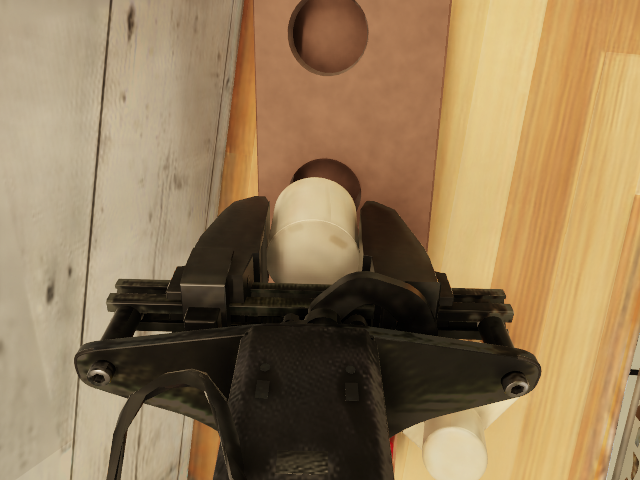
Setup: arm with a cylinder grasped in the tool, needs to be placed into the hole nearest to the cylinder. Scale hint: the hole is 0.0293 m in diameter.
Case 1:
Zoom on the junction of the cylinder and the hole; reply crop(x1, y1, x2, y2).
crop(220, 110, 420, 310)
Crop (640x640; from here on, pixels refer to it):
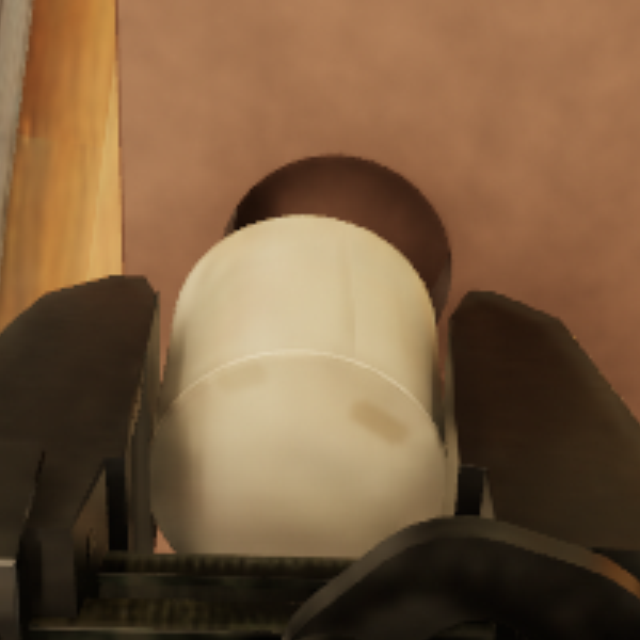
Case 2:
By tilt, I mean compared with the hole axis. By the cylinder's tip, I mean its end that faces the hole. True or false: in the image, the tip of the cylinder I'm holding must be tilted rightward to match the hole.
True
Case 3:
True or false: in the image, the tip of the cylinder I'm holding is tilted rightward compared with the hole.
False
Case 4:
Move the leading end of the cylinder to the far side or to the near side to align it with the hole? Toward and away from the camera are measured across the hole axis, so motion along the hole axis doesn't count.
Far side
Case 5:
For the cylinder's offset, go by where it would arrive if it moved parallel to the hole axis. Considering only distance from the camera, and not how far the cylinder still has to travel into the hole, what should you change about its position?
Move it farther from the camera
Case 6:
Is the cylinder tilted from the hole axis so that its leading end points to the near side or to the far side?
Near side
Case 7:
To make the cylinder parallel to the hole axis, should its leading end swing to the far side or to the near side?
Far side
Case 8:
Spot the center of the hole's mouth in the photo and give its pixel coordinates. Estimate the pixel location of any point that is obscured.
(335, 270)
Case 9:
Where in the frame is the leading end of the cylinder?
(304, 333)
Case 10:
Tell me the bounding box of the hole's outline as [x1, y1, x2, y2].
[219, 154, 452, 379]
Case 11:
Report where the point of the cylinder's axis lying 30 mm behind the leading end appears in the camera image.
(297, 484)
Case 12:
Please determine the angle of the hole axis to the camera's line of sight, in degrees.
17°
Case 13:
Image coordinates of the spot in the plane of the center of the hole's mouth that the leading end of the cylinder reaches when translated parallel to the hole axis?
(321, 255)
